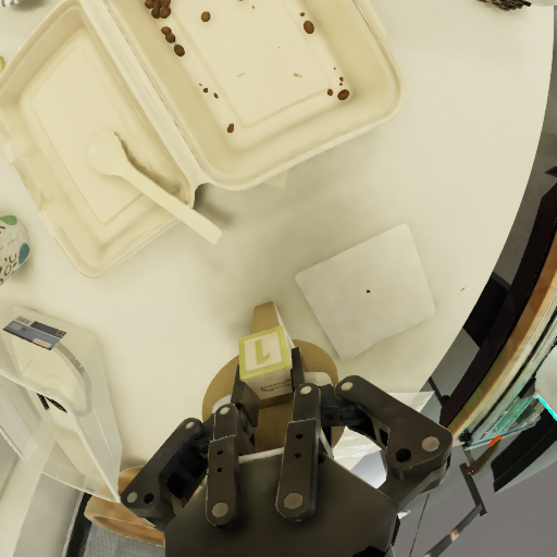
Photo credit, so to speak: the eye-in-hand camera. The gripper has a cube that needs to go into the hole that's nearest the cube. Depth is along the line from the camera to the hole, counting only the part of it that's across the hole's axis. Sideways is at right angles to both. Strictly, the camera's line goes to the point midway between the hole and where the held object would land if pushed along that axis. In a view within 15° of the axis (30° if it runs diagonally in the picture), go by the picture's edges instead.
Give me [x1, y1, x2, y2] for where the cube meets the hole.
[200, 320, 370, 490]
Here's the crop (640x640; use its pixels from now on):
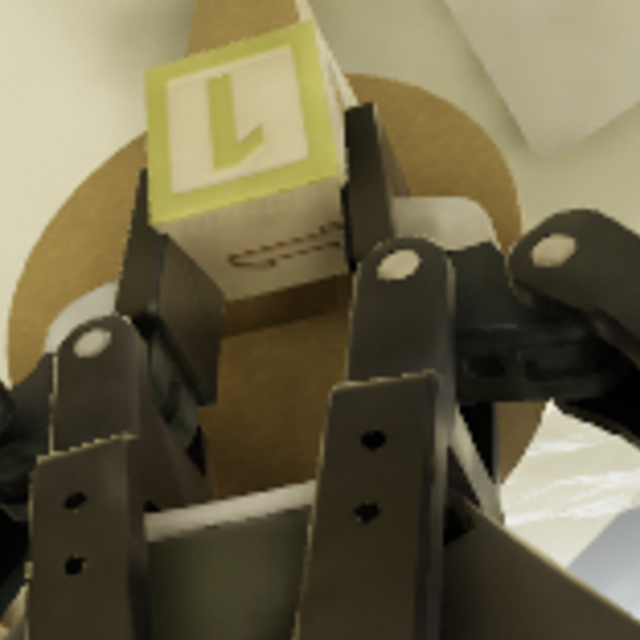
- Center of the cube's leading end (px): [299, 208]
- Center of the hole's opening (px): [246, 261]
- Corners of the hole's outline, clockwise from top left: [168, 216], [324, 174], [338, 311], [162, 351]
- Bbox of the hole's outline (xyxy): [162, 174, 338, 351]
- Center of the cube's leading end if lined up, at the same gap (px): [228, 231]
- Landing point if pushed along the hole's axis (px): [315, 238]
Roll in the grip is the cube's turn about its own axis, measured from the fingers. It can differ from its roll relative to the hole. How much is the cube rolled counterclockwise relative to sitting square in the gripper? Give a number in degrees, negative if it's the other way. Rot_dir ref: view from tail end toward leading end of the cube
-1
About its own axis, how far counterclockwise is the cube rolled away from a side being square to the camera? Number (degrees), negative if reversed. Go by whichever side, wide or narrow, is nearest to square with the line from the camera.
-21
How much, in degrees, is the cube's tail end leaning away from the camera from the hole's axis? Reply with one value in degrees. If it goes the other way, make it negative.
-11
